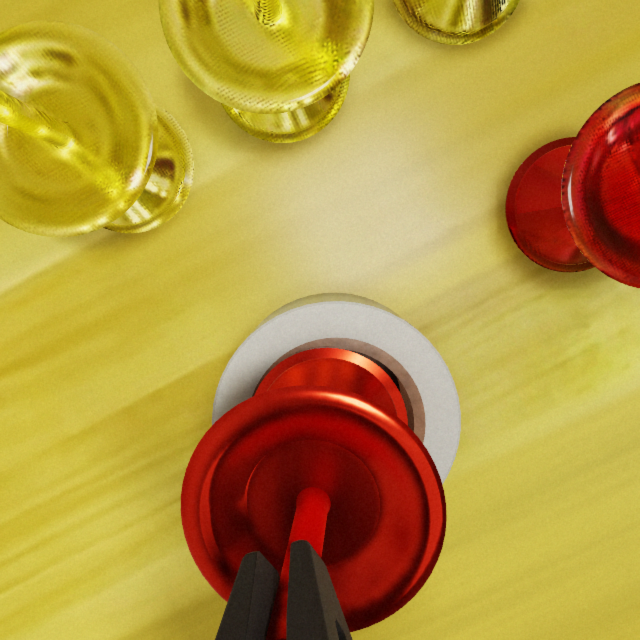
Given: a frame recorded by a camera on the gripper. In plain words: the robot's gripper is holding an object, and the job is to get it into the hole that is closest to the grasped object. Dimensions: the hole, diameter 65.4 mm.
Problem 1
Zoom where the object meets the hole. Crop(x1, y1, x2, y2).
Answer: crop(120, 220, 490, 590)
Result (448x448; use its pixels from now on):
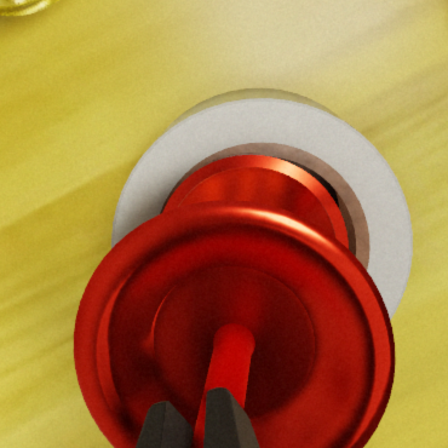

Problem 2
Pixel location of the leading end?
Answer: (251, 247)

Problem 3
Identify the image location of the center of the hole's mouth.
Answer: (262, 249)

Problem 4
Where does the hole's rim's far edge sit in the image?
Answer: (268, 338)

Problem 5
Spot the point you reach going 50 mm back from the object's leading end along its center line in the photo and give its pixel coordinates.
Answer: (240, 310)

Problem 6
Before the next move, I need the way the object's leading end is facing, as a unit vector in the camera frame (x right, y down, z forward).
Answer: [0.08, -0.14, 0.99]

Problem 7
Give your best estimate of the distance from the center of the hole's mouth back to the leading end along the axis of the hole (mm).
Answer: 6 mm

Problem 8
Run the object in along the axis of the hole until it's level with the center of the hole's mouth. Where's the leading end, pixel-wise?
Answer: (251, 242)

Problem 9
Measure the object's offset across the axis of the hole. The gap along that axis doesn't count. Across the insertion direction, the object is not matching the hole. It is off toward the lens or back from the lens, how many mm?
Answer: Toward the lens, 3 mm.

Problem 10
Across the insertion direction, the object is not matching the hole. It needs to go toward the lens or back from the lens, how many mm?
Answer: Back from the lens, 3 mm.

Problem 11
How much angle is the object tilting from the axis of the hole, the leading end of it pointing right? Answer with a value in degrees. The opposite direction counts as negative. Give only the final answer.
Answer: 4

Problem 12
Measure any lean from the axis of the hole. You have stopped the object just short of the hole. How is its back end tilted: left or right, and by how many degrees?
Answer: Left, 4°

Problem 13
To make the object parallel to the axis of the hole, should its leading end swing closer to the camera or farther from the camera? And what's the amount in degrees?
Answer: farther, 1 deg
